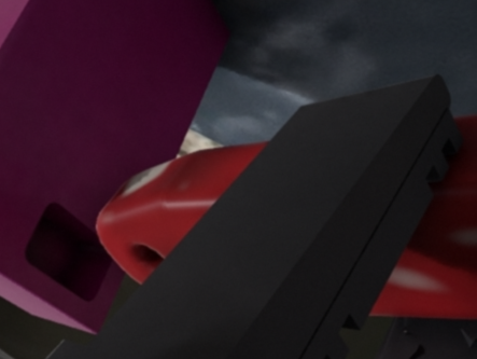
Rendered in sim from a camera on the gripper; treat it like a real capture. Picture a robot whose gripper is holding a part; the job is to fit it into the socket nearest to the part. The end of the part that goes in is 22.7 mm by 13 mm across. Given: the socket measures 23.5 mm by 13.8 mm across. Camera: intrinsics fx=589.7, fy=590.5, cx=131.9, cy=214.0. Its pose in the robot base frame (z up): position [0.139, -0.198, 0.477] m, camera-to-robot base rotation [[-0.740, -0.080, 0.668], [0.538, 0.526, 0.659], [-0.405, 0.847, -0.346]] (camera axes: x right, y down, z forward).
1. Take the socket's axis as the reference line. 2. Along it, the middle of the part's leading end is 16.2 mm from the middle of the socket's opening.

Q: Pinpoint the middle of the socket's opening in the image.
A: x=72, y=253
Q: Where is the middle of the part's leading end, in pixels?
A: x=129, y=236
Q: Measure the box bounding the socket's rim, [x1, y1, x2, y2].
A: [20, 197, 116, 305]
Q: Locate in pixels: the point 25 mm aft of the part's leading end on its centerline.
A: x=221, y=232
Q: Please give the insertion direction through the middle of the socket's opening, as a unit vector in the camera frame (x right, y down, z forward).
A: [-0.74, -0.08, 0.67]
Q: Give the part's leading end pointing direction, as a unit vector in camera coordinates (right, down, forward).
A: [-0.59, 0.06, 0.80]
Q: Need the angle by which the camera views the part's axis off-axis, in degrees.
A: 36.1
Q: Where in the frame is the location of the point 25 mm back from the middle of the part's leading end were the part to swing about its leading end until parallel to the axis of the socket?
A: x=240, y=252
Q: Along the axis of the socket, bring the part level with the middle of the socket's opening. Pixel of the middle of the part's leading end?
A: x=72, y=228
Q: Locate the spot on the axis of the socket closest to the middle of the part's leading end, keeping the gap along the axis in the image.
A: x=128, y=264
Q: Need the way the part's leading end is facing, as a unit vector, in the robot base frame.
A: [0.97, 0.24, 0.01]
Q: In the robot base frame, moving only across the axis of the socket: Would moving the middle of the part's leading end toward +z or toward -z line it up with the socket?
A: +z
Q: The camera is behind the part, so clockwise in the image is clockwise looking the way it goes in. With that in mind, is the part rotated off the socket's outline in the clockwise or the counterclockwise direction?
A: It's rotated off in the clockwise direction.
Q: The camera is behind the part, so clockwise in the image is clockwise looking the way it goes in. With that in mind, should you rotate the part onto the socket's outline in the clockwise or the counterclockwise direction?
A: Rotate it in the counterclockwise direction.
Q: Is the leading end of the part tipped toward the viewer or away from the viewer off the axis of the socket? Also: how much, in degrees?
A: 12.6° away
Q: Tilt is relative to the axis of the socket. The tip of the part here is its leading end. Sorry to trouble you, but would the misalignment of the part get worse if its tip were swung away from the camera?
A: Yes
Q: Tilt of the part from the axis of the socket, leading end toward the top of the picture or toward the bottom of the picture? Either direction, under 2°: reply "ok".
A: Down
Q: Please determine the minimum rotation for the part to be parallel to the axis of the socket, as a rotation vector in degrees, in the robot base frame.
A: [0, 1, -14]
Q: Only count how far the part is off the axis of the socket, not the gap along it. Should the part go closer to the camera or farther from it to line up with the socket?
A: Farther
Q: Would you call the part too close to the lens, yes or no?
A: Yes
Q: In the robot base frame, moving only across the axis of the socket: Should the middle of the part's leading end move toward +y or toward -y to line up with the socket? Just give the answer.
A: +y
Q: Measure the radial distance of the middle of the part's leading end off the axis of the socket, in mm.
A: 5
